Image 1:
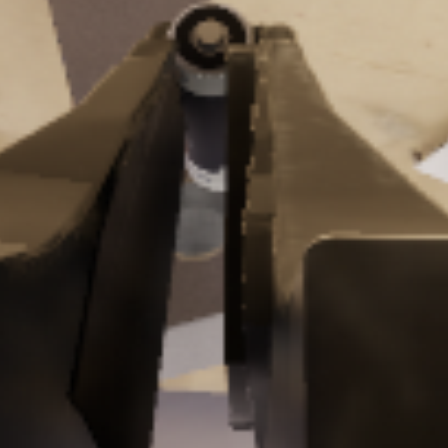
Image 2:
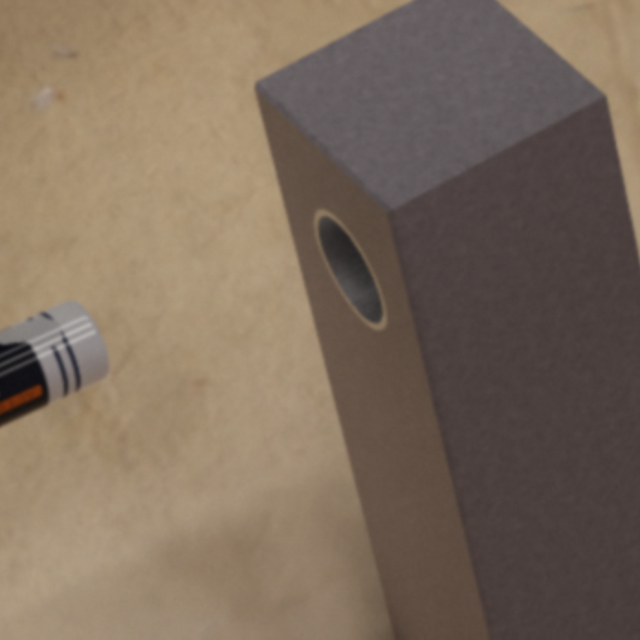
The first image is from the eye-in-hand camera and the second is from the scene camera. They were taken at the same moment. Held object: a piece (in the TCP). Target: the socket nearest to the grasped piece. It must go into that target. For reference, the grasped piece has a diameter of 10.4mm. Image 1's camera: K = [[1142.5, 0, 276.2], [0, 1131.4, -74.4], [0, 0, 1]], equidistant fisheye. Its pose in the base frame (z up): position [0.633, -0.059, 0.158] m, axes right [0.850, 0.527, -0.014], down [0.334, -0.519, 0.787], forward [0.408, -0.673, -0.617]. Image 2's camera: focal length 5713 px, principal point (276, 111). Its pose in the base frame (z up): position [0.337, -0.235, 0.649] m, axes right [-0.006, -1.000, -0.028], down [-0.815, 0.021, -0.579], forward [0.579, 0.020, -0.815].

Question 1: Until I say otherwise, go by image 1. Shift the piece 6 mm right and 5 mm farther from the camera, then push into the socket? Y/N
No. That move goes the wrong way. Swing the piece's rear end 5° farther from the camera, pivoting on its leading end. Move the piece 6 mm left and 5 mm farther from the camera. Then slide it straight in.
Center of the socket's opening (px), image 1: (193, 218)
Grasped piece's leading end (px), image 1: (220, 161)
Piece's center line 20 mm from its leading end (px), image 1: (216, 110)
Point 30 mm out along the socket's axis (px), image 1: (182, 144)
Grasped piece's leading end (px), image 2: (90, 337)
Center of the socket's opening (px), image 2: (350, 269)
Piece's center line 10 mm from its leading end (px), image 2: (17, 371)
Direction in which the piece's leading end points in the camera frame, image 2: [0.85, -0.38, 0.35]
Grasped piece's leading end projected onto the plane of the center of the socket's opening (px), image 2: (321, 214)
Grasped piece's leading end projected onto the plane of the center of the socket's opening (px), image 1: (227, 239)

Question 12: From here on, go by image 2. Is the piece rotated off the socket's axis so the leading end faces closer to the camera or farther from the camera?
Farther

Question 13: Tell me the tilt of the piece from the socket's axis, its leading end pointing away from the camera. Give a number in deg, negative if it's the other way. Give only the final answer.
+4
